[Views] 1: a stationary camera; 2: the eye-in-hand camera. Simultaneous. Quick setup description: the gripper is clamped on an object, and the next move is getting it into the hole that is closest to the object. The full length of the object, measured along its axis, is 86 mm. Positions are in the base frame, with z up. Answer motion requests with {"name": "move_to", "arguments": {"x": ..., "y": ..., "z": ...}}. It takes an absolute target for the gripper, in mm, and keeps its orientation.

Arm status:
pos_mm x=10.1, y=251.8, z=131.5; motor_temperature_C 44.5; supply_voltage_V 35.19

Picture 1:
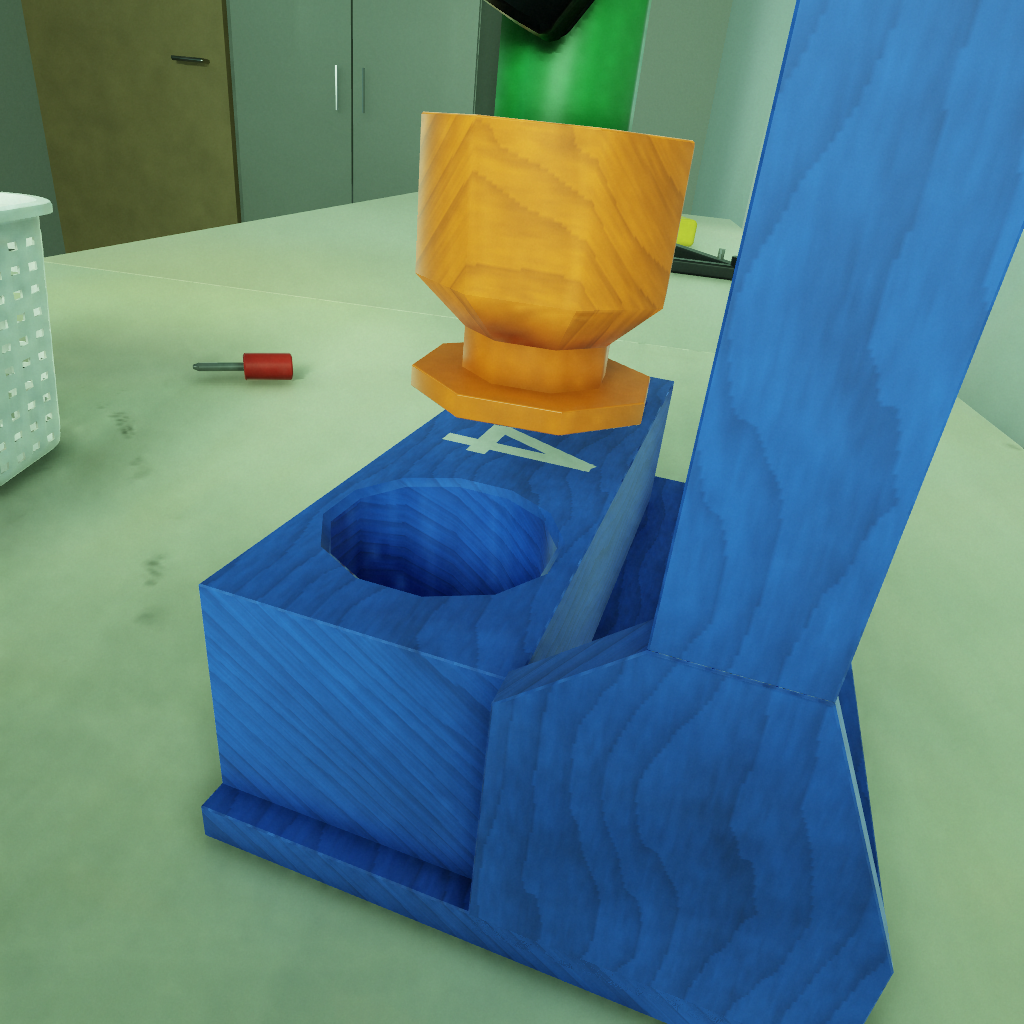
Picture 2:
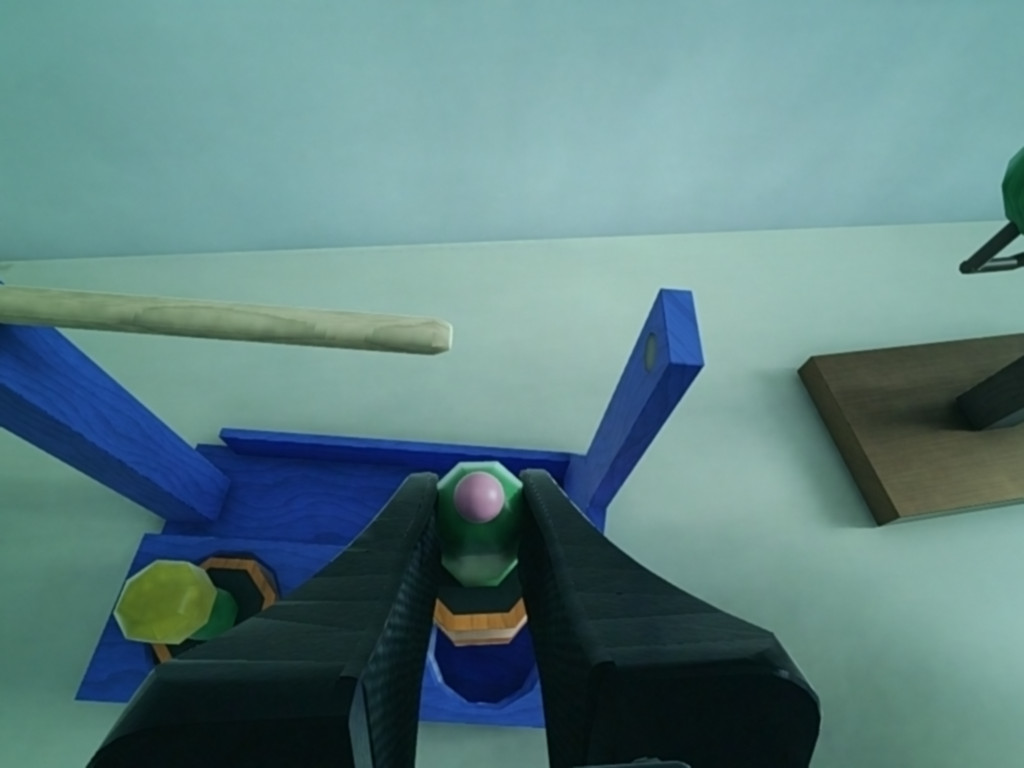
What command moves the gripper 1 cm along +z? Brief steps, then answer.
Now at x=10.1, y=251.8, z=131.5
Move by x=0.0, y=0.0, z=10.0
x: 10.1 + 0.0 = 10.1
y: 251.8 + 0.0 = 251.8
z: 131.5 + 10.0 = 141.5
=> {"name": "move_to", "arguments": {"x": 10.1, "y": 251.8, "z": 141.5}}

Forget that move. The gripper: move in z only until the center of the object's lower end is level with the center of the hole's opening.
{"name": "move_to", "arguments": {"x": 10.1, "y": 251.8, "z": 101.5}}
